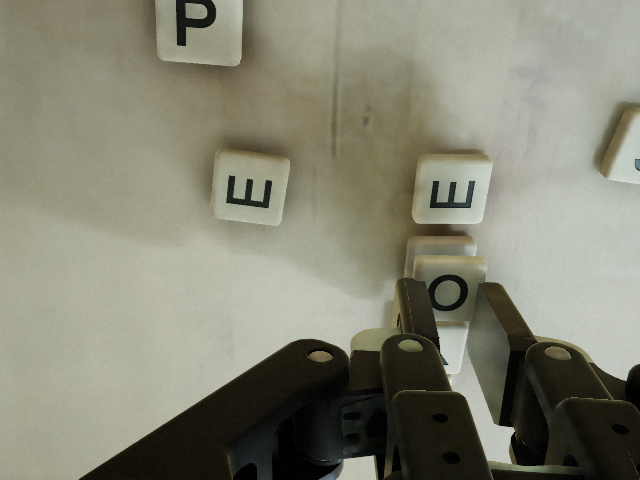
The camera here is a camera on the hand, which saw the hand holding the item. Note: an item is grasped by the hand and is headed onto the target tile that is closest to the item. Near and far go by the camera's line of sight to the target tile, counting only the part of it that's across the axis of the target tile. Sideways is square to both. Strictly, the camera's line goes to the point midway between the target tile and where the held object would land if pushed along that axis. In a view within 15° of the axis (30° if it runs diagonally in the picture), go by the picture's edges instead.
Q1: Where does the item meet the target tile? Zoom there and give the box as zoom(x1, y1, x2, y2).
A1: zoom(360, 200, 500, 340)
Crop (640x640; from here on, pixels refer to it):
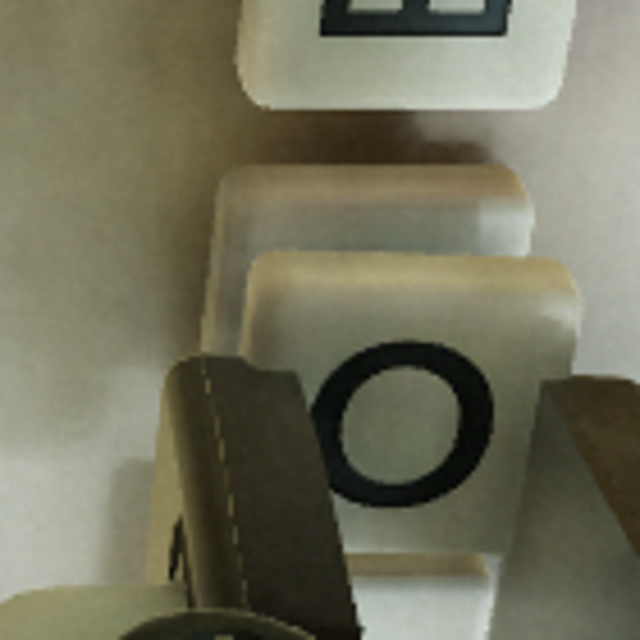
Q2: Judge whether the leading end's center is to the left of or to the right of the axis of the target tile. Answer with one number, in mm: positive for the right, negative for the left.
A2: 0
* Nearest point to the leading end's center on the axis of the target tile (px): [389, 388]
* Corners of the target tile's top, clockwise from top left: [230, 199], [543, 199], [497, 454], [200, 456]
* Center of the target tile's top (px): [368, 331]
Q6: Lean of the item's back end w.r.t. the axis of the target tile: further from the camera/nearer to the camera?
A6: Nearer
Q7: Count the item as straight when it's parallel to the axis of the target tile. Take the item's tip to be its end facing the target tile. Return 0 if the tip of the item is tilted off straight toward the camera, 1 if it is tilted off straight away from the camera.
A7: 1
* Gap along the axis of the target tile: 6 mm
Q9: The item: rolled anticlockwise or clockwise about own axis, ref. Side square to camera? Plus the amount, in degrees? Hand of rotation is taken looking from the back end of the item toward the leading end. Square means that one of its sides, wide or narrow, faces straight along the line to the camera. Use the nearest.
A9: 22° clockwise
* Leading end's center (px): [391, 388]
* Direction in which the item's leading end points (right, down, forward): [0.00, -0.47, 0.88]
